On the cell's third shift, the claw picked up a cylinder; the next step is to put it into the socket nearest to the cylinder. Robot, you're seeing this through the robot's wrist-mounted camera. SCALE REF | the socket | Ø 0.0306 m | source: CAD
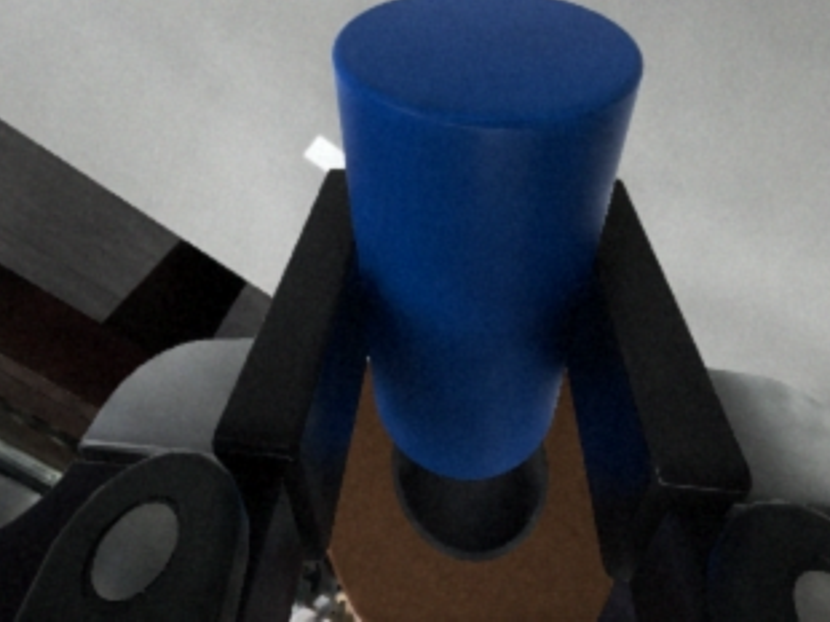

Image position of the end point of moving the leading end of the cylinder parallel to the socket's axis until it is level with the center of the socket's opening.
(454,463)
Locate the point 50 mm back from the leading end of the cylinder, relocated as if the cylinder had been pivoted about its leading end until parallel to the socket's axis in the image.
(486,140)
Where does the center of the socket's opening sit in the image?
(469,457)
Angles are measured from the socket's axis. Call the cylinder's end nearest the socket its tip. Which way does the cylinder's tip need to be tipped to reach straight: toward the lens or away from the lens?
Away from the lens, by 3°.
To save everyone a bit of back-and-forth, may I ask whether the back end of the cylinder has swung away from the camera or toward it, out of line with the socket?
Away
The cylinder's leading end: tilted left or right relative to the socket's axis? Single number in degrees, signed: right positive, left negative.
1
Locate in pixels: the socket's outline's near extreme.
(458,550)
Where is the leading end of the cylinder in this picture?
(463,375)
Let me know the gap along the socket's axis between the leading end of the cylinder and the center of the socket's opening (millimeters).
38.3 mm
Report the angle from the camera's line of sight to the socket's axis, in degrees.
19°
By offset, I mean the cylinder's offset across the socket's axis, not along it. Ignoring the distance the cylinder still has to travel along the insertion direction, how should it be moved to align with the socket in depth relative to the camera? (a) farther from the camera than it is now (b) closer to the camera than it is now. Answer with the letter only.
a
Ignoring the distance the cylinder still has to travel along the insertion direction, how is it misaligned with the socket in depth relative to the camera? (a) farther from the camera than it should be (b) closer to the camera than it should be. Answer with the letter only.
b
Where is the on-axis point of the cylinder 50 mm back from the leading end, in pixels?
(478,124)
